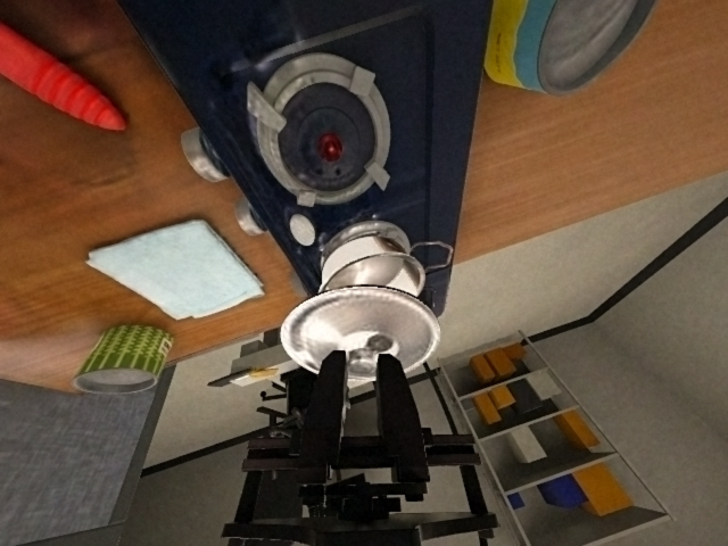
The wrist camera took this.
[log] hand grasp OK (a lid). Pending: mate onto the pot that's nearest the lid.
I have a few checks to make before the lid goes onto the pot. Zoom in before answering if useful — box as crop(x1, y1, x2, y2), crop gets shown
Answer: crop(180, 110, 490, 420)
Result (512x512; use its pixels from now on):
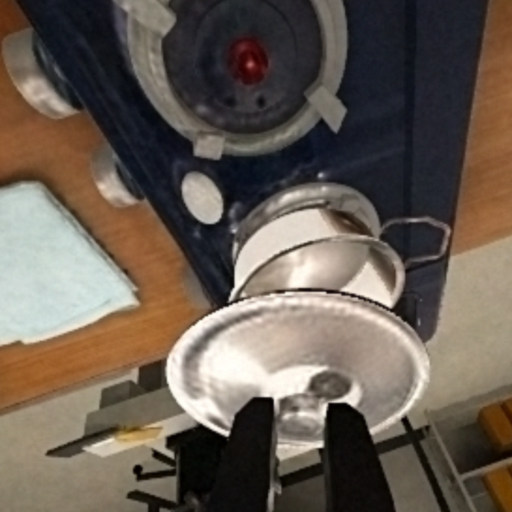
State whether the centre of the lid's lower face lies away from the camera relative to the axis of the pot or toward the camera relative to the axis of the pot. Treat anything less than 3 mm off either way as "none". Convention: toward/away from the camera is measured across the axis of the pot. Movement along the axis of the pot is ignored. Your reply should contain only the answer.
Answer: Toward
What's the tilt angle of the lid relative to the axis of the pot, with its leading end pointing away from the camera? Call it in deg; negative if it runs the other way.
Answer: +10
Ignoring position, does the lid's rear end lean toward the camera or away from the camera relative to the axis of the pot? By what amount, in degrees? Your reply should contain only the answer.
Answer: 10° toward
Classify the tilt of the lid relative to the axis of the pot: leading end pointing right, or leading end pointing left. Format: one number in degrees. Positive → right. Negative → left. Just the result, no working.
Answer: +12
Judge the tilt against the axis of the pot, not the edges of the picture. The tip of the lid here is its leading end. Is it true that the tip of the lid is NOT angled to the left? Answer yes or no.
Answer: yes
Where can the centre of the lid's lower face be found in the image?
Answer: (300, 383)
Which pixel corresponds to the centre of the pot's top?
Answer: (318, 307)
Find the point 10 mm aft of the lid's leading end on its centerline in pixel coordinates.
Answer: (300, 408)
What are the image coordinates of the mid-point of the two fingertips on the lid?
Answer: (299, 408)
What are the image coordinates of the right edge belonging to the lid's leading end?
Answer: (432, 364)
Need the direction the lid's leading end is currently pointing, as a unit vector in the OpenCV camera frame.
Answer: [-0.02, -0.62, 0.78]
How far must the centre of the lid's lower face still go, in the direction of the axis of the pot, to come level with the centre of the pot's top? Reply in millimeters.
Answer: 46 mm
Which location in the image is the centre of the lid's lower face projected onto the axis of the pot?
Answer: (348, 392)
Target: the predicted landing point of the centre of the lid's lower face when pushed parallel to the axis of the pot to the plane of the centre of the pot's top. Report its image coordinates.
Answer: (276, 291)
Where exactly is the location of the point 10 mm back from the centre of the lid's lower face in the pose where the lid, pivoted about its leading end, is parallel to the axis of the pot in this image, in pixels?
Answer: (307, 409)
